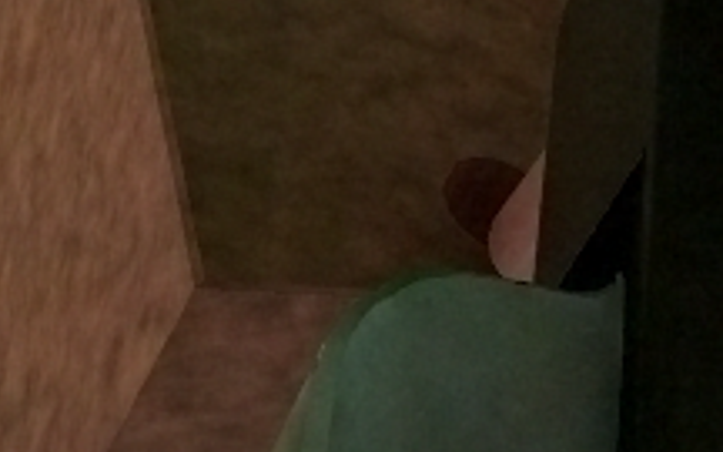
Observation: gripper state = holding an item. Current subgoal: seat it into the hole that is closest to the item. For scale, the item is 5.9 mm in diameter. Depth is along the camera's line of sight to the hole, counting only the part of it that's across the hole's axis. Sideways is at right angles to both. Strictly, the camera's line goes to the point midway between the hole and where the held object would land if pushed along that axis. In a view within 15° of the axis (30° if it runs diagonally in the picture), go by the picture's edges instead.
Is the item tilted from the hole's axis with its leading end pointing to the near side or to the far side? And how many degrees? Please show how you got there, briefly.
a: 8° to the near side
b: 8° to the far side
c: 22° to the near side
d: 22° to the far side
If it were straight, the item would be seen about 48° from end-on
It's seen about 26° from end-on
Its tail end leans 48 - 26 = 22° to the near side, so its leading end points to the far side
So: d
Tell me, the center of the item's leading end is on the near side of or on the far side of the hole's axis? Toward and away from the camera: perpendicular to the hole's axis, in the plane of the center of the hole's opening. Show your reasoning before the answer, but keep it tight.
Leading end at (525, 253), hole at (499, 204)
Gap along the axis ≈ 1.6 mm
Pushed straight in, it lands at (515, 269)
Its miss has a component of 45.6 px to the near side
Scale that way ≈ 10.16 px/mm
Offset = 45.6 / 10.16 = 4.5 mm
So: Near side
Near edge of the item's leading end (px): (502, 288)
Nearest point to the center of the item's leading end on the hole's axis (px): (509, 189)
